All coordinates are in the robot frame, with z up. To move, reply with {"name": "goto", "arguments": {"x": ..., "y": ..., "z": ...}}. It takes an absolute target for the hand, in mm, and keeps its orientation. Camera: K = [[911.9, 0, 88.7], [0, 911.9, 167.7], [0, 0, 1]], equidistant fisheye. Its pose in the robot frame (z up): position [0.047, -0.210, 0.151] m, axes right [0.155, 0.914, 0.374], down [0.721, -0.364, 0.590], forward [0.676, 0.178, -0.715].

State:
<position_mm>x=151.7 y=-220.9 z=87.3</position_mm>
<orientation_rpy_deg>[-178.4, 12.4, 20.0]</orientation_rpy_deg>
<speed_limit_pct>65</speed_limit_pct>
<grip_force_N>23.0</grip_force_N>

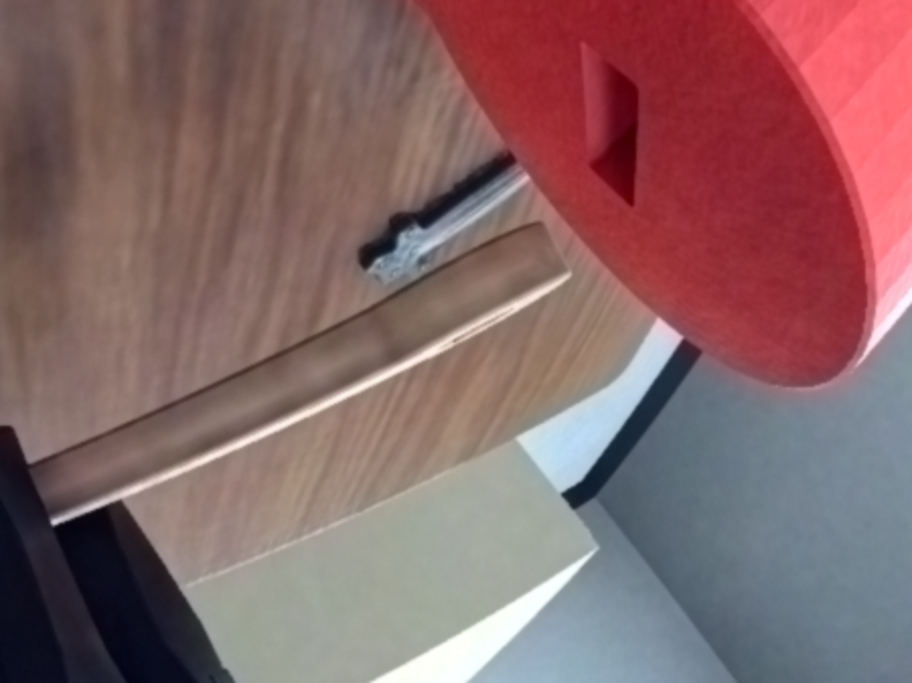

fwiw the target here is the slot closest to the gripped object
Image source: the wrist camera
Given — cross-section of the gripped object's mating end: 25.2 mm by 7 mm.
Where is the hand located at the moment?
x=151.7 y=-220.9 z=87.3
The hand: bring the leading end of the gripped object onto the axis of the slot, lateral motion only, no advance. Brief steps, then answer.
Now at x=151.7 y=-220.9 z=87.3
Move by x=-2.8 y=-1.1 z=-5.7
x: 151.7 - 2.8 = 148.9
y: -220.9 - 1.1 = -222.0
z: 87.3 - 5.7 = 81.6
So: {"name": "goto", "arguments": {"x": 148.9, "y": -222.0, "z": 81.6}}
